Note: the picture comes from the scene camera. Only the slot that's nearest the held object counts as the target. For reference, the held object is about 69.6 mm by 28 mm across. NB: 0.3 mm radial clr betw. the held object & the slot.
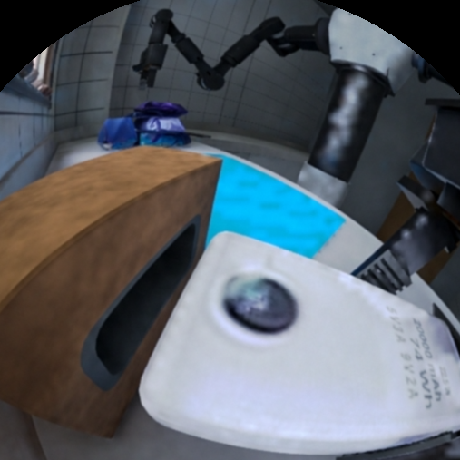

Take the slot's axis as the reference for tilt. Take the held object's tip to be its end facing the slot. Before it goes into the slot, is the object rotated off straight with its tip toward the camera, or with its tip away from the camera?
It's rotated with its tip toward the camera.
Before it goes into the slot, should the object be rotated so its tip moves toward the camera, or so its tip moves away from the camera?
It should be rotated so its tip moves away from the camera.
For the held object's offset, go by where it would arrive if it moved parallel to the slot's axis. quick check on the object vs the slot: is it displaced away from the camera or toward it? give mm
toward the camera, 10.2 mm
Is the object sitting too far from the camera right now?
No
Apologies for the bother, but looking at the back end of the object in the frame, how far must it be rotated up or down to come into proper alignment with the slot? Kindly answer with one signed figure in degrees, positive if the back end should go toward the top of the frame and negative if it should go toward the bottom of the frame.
-3°
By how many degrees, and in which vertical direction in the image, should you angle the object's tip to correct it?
3° up
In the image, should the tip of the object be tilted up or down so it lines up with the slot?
up
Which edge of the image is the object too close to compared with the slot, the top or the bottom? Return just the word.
bottom
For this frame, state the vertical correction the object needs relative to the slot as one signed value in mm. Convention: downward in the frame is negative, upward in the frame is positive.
+3.1 mm
